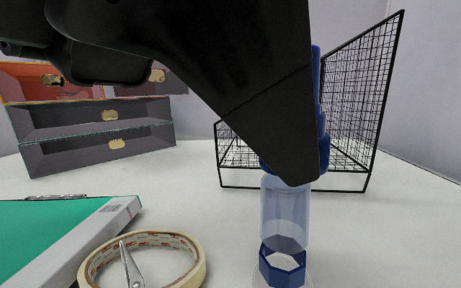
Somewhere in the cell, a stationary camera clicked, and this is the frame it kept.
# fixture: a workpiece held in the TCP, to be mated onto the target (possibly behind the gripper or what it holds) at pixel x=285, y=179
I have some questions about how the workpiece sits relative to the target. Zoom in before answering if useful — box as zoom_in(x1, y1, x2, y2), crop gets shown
zoom_in(250, 110, 350, 210)
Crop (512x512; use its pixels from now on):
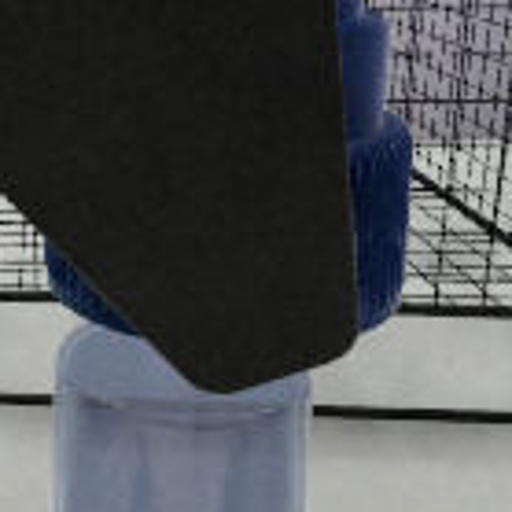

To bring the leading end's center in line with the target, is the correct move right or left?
Left

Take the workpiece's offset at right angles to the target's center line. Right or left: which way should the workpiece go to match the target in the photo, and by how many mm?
Left, 2.5 mm

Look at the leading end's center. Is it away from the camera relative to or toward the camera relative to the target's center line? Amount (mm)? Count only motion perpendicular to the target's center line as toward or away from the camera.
Away, 3.0 mm

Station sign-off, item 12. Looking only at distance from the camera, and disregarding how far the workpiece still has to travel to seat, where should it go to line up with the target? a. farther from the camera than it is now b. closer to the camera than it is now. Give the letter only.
b
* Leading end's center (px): (213, 279)
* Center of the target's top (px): (179, 354)
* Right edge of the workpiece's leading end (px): (398, 289)
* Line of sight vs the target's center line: 64 degrees
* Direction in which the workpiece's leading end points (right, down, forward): [0.07, 0.96, 0.26]
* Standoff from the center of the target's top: 5.8 mm
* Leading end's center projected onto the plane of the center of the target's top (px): (210, 341)
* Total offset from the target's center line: 3.9 mm
